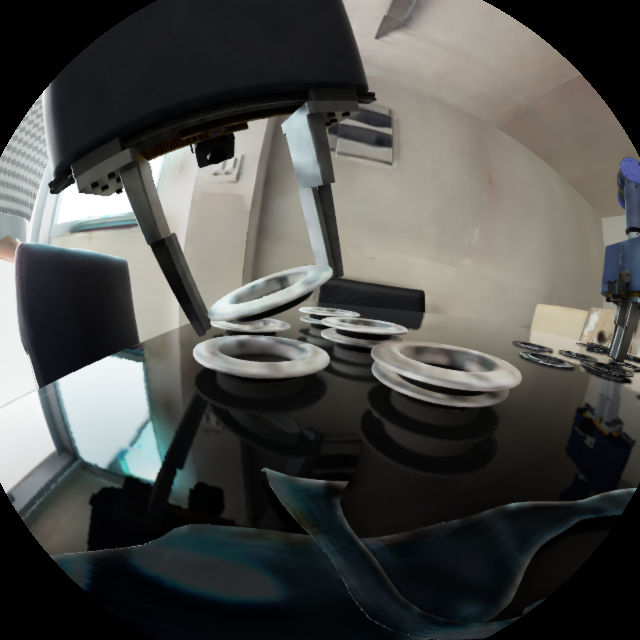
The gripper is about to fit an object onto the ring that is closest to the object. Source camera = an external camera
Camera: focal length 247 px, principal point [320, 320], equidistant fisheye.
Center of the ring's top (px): [261, 347]
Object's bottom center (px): [273, 301]
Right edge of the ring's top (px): [326, 350]
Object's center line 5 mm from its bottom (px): [270, 292]
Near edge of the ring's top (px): [259, 369]
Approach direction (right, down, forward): [-0.09, 0.99, 0.12]
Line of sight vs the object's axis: 75°
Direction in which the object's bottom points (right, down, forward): [0.28, 0.88, 0.38]
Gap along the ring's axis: 21.6 mm
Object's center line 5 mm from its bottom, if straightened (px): [274, 292]
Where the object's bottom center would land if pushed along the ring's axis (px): [270, 343]
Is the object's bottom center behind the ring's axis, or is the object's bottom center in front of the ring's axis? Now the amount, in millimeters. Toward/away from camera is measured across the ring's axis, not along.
9.3 mm behind
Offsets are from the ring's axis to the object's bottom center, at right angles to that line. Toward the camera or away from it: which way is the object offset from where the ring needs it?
Away
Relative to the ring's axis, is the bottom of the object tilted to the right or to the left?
Right
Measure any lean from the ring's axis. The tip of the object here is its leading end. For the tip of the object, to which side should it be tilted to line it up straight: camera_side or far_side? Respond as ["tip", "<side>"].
["tip", "camera_side"]
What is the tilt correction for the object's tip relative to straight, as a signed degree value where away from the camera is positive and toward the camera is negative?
-12°
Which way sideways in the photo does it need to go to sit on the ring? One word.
left
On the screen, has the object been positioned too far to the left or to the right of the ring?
It has been positioned too far to the right.
